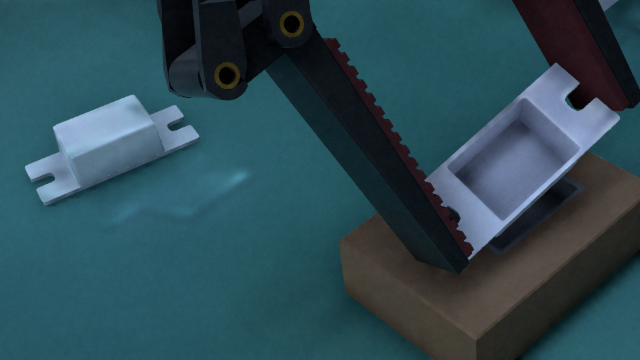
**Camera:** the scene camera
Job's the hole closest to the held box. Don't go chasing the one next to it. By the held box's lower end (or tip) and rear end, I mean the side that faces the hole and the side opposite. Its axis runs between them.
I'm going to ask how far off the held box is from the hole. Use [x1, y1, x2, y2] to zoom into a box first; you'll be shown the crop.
[410, 70, 640, 300]
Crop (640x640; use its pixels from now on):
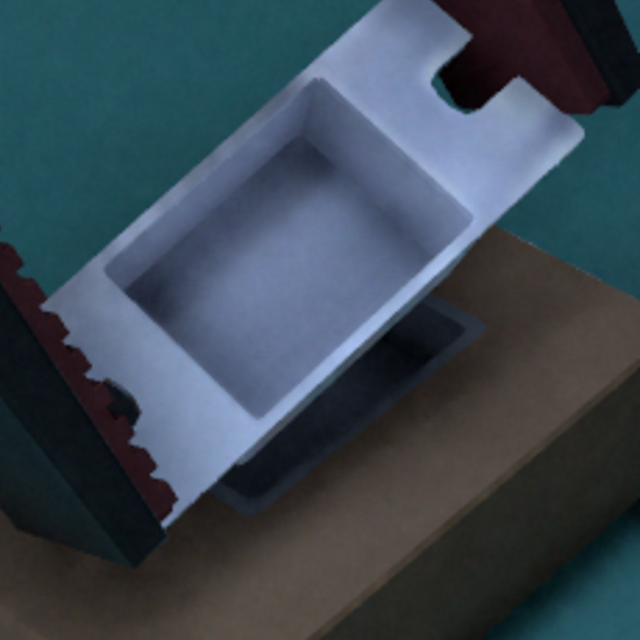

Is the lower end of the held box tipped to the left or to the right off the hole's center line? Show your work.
Lower end at (268,293)
10 mm back along its center line: (282,259)
If it were straight, that would be at (269,221)
The difference has a component of 13.0 px to the right
At about 9.93 px/mm, that's 13.0 / 9.93 = 1.3 mm
Its rear end leans asin(1.3 / 10) = 7° that way, so its lower end points to the left
Answer: Left

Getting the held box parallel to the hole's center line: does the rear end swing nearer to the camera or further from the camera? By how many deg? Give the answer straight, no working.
Further, 28°

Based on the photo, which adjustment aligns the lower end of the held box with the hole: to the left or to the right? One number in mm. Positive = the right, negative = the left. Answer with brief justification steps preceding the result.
Lower end at (268,293), hole at (271,358)
Gap along the axis ≈ 9.1 mm
Pushed straight in, it lands at (267,355)
Its miss has a component of 4.3 px to the left
Scale that way ≈ 9.47 px/mm
Offset = 4.3 / 9.47 = 0.5 mm
Answer: 0.5
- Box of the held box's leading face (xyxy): [80, 122, 456, 471]
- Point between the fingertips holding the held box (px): (343,319)
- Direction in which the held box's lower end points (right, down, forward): [0.04, 0.34, 0.94]
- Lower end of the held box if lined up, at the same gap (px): (272,296)
